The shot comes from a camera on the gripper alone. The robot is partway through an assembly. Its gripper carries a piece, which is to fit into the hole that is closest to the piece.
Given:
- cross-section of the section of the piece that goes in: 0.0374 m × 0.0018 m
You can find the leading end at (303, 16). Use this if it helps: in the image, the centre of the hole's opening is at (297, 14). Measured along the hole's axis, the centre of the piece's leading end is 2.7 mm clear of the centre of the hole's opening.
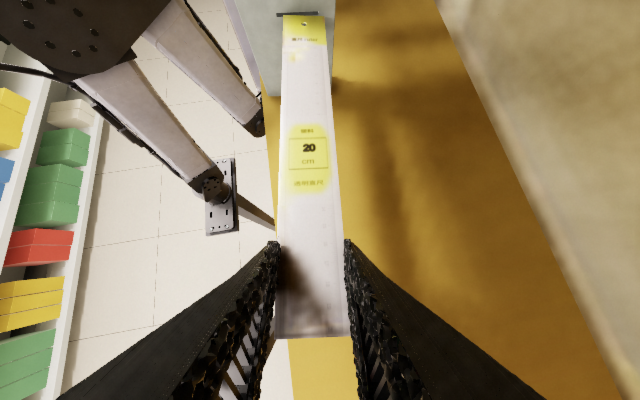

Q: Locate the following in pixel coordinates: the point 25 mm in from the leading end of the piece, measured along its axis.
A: (304, 34)

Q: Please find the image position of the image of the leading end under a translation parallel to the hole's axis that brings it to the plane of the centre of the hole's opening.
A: (303, 14)

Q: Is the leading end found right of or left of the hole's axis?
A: Right

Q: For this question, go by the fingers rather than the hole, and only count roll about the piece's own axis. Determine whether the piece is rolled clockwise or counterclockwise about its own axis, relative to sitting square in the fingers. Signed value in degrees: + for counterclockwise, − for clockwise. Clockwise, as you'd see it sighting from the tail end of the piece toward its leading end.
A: -1

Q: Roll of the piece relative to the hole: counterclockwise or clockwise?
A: Clockwise

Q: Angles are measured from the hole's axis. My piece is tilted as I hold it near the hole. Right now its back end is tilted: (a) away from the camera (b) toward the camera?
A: b

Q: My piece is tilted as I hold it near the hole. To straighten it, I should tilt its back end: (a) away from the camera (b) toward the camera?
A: a
